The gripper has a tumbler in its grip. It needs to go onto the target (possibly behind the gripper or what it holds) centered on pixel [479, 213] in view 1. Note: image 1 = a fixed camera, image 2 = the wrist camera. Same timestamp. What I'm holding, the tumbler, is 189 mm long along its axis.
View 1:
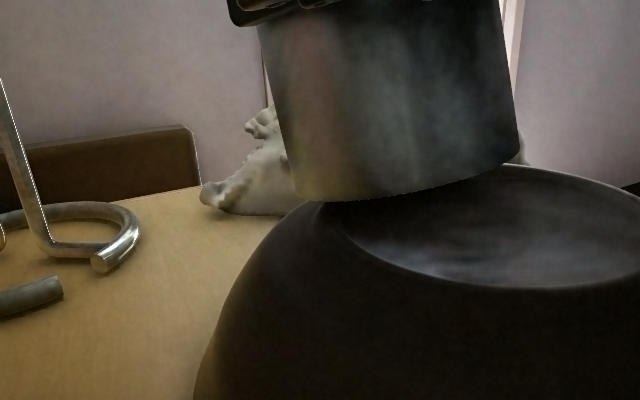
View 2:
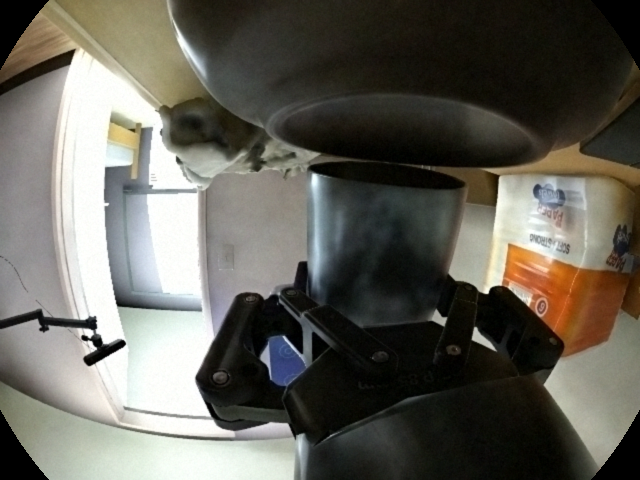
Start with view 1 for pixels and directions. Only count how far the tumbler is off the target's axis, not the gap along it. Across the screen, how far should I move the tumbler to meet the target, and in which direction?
27.1 mm to the right
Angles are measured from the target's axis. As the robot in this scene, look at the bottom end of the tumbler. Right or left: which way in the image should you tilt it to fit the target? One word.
left
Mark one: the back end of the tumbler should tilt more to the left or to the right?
right
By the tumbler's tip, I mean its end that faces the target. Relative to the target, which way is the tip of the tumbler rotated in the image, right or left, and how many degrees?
Right, 12 degrees
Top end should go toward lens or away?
toward
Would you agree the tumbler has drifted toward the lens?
No
